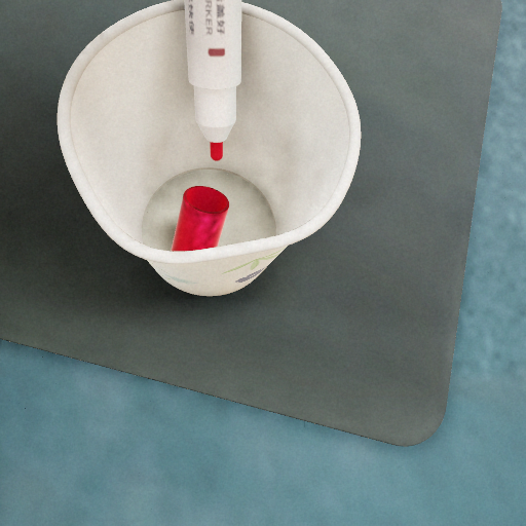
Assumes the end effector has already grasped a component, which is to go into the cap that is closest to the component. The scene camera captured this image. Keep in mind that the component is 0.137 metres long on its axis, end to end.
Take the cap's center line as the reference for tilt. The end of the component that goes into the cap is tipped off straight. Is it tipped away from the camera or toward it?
toward
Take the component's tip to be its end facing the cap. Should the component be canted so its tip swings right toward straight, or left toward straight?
Left
